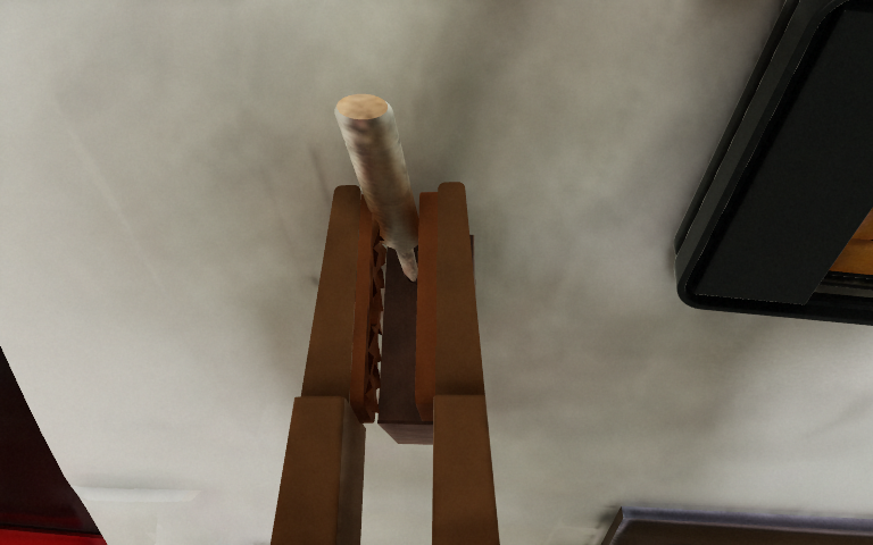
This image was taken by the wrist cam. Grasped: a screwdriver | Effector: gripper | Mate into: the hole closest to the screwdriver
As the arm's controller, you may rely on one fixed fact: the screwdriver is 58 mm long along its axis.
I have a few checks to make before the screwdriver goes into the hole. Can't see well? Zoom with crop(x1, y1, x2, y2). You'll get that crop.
crop(340, 200, 490, 350)
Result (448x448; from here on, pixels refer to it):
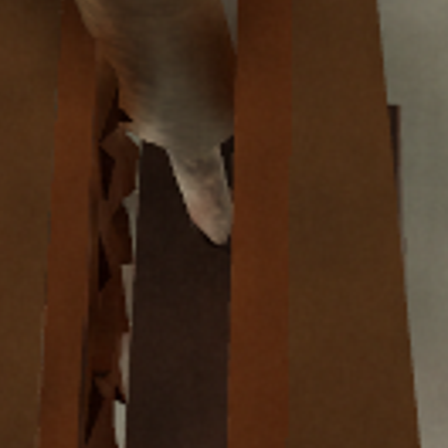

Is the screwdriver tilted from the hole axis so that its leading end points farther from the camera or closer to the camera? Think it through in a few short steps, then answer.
If it were straight, the screwdriver would be seen about 18° from end-on
It's seen about 24° from end-on
Its back end leans 24 - 18 = 6° farther from the camera, so its leading end points closer to the camera
Answer: Closer

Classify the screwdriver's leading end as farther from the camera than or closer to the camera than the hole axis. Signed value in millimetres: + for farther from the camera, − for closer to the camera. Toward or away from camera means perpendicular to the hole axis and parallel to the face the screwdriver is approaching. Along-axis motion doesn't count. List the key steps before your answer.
Leading end at [219, 238], hole at [244, 221]
Gap along the axis ≈ 8.4 mm
Pushed straight in, it lands at [229, 275]
Its miss has a component of 48.2 px closer to the camera
Scale that way ≈ 13.89 px/mm
Offset = 48.2 / 13.89 = 3.5 mm
Answer: -3.5

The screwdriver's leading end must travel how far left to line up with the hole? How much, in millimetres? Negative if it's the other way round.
-1.9
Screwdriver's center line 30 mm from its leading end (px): [155, 23]
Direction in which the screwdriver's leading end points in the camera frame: [0.09, 0.39, 0.92]
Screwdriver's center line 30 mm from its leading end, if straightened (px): [172, 71]
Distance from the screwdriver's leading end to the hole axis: 4.0 mm
